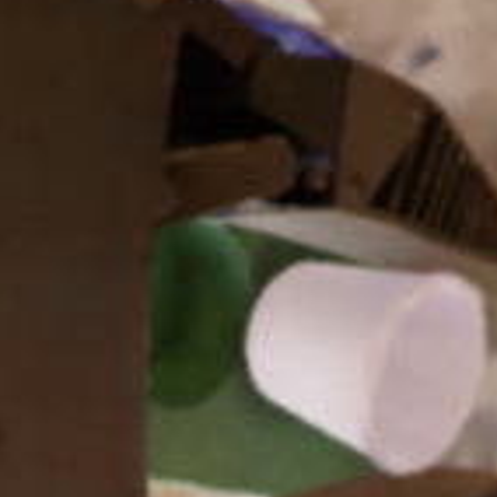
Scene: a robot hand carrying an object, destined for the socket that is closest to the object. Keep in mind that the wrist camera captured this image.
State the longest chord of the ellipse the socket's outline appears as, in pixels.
197
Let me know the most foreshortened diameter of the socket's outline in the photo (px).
134
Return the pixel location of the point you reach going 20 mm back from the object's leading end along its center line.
[361, 354]
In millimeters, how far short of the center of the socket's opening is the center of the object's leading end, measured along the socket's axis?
5.4 mm
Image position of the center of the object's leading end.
[291, 330]
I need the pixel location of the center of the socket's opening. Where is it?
[189, 313]
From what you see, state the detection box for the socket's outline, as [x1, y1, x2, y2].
[116, 215, 253, 410]
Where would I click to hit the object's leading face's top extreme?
[310, 262]
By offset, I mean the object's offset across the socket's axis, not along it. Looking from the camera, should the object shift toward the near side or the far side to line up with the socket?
Near side
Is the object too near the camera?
No
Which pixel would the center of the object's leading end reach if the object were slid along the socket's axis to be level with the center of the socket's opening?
[273, 326]
